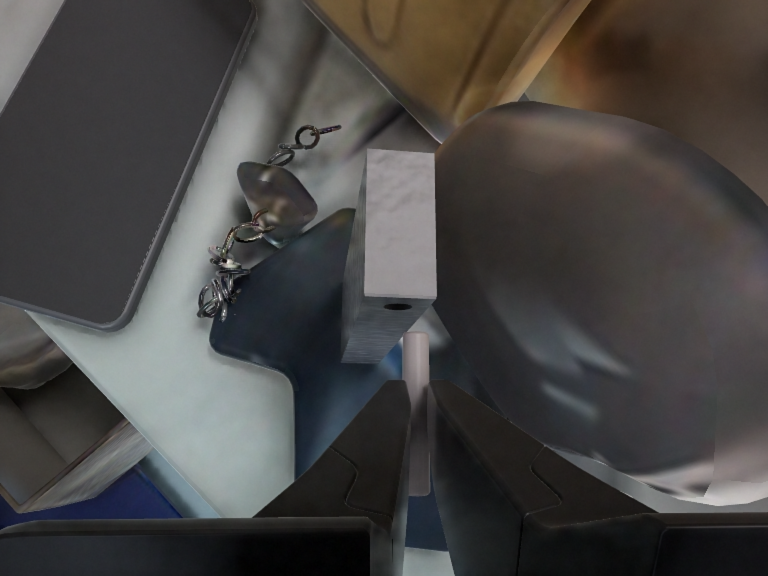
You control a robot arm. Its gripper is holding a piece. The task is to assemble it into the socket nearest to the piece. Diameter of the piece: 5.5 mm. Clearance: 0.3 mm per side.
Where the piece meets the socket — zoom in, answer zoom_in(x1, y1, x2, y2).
zoom_in(270, 230, 530, 490)
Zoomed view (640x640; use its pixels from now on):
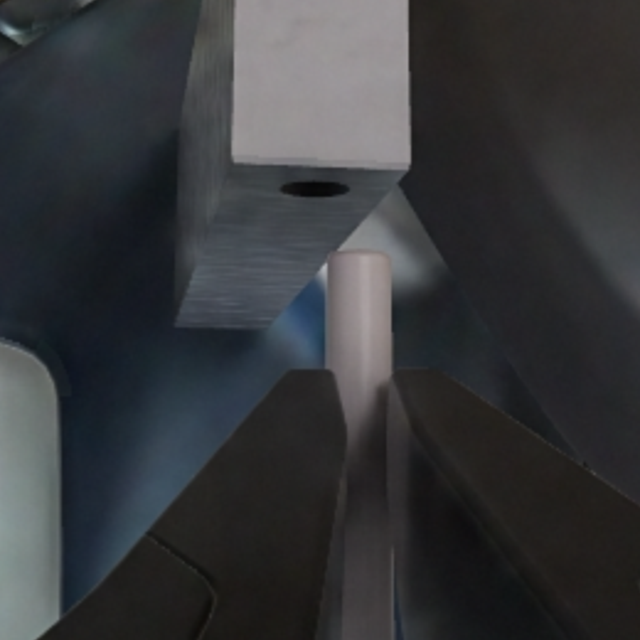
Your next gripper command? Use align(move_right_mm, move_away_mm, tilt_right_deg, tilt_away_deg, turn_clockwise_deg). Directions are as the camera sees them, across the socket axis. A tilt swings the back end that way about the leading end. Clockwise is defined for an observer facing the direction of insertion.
align(-3.8, -2.2, 0, -4, 0)
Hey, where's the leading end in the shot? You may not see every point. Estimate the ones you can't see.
[358, 252]
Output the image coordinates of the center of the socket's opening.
[314, 189]
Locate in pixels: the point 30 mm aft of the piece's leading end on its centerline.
[360, 615]
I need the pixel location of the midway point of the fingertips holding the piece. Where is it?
[351, 430]
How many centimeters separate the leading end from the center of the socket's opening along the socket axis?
0.51 cm
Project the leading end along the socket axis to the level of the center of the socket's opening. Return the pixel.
[358, 195]
